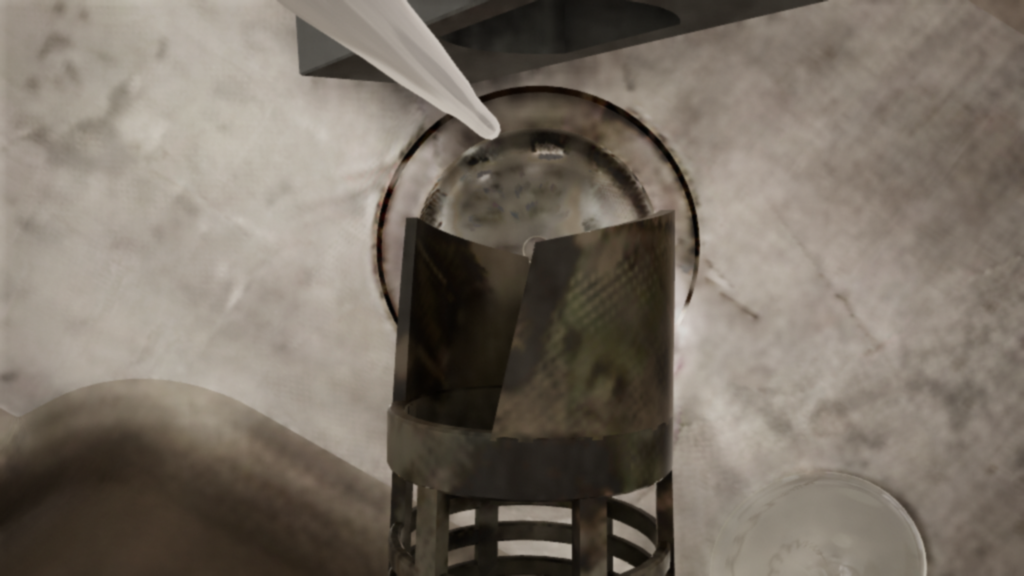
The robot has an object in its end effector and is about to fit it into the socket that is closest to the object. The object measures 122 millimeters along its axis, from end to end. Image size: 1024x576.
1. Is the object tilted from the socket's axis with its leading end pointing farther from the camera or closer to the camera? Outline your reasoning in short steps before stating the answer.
If it were straight, the object would be seen about 93° from end-on
It's seen about 84° from end-on
Its tail end leans 93 - 84 = 9° closer to the camera, so its leading end points farther from the camera
Answer: Farther
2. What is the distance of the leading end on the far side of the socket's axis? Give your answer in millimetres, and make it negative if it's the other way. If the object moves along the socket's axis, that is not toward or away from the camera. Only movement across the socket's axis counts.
-28.6
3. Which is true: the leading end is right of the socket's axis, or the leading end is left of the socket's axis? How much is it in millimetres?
5.3 mm left
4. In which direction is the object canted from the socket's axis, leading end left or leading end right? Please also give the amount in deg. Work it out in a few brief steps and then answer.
Leading end at (531, 213)
50 mm back along its center line: (529, 481)
If it were straight, that would be at (534, 466)
The difference has a component of 4.1 px left
At about 5.19 px/mm, that's 4.1 / 5.19 = 0.8 mm
Its tail end leans asin(0.8 / 50) = 1° that way, so its leading end points right
Answer: 1 deg right
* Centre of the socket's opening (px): (555, 30)
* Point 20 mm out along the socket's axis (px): (556, 124)
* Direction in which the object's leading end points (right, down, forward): [0.01, -1.00, 0.00]
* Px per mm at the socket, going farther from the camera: 1.0
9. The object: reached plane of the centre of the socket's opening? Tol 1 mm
No
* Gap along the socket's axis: 38.5 mm
